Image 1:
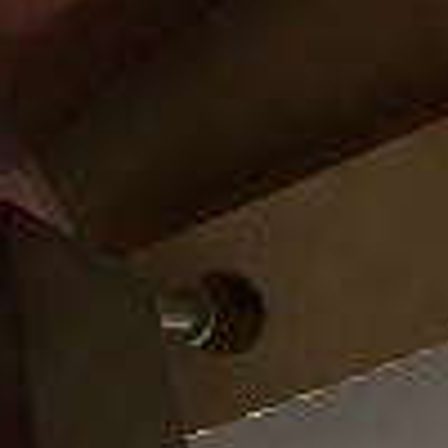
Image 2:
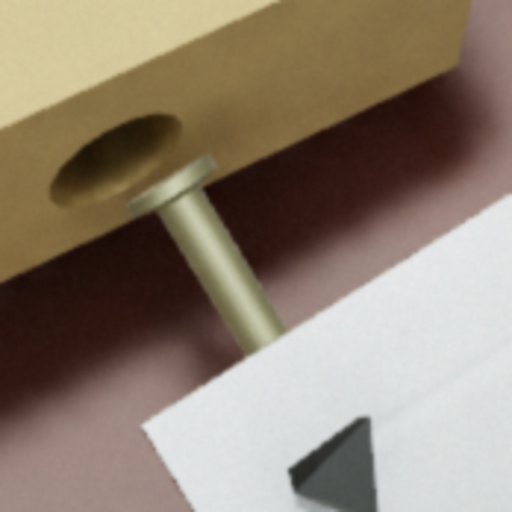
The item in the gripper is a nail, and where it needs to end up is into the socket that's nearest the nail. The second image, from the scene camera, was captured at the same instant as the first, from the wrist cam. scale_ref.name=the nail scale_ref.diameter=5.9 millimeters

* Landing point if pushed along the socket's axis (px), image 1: (197, 310)
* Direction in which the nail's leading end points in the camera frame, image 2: [-0.52, -0.85, -0.05]
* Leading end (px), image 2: (166, 180)
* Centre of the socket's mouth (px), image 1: (223, 313)
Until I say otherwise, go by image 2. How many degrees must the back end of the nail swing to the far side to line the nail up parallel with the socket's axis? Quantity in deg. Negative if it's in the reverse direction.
-24.8
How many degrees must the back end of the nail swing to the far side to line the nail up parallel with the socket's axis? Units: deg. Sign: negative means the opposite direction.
-24.8
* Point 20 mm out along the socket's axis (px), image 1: (151, 376)
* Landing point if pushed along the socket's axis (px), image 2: (150, 154)
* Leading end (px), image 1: (191, 316)
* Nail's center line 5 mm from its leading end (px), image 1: (162, 312)
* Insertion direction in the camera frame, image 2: [-0.52, -0.77, 0.37]
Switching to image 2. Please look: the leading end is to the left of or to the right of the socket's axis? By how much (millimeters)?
2.0 mm right
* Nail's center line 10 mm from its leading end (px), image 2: (253, 321)
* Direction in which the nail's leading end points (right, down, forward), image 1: [0.63, 0.16, 0.76]
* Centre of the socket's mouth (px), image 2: (115, 161)
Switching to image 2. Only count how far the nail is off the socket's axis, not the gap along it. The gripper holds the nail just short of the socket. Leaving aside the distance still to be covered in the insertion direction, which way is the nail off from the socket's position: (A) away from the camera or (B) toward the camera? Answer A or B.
A
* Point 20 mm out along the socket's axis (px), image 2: (282, 429)
